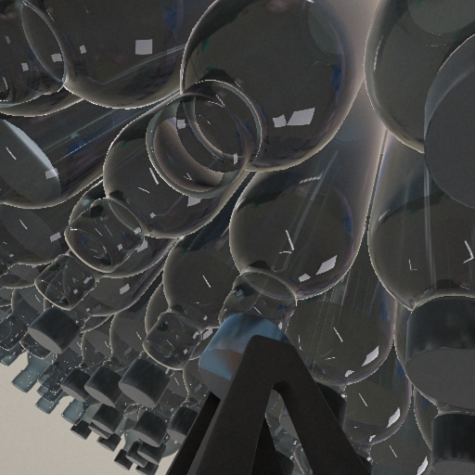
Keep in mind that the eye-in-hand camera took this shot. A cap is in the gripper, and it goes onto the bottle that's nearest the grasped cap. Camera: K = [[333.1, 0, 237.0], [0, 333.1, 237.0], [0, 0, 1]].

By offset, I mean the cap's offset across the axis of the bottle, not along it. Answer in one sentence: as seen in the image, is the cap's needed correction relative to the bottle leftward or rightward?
Its needed correction is leftward.
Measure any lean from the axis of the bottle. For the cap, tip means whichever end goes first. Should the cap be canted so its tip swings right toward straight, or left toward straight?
Left
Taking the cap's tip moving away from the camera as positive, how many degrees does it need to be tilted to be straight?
-9.7°
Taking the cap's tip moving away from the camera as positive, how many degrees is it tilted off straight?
9.7°
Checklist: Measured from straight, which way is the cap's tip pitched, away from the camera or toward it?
The tip is pitched 9.7° away from the camera.
